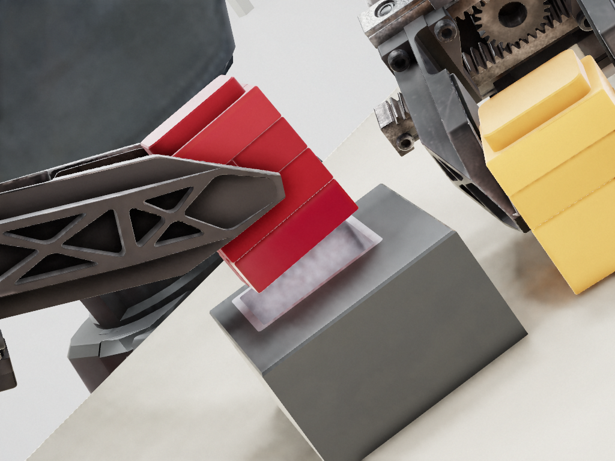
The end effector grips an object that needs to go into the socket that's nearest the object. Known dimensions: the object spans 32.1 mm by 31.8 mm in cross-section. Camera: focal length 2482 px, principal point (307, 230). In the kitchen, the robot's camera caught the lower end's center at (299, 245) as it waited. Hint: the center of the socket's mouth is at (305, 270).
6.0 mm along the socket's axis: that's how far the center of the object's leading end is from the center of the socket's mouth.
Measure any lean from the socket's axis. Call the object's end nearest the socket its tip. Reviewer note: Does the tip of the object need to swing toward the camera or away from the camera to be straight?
The tip needs to swing 6° away from the camera.

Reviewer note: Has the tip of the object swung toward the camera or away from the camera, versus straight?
The tip has swung 6° toward the camera.

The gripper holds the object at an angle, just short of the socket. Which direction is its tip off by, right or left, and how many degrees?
Right, 4 degrees

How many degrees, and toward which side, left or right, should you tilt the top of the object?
4 degrees, right

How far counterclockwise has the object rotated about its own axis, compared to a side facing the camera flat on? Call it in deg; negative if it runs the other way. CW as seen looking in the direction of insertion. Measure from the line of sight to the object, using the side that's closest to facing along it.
4

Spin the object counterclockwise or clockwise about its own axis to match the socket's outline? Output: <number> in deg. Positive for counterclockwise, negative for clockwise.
-1

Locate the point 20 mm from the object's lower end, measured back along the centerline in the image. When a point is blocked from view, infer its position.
(247, 183)

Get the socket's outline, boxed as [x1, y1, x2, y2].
[238, 219, 375, 325]

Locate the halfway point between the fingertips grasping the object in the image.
(276, 185)

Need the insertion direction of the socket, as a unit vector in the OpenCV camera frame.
[0.56, 0.78, 0.26]

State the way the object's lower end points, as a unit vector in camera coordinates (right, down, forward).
[0.63, 0.76, 0.16]

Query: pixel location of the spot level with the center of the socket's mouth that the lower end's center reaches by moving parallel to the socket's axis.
(313, 264)

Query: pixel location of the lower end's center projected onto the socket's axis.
(291, 251)

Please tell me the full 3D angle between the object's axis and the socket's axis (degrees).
7
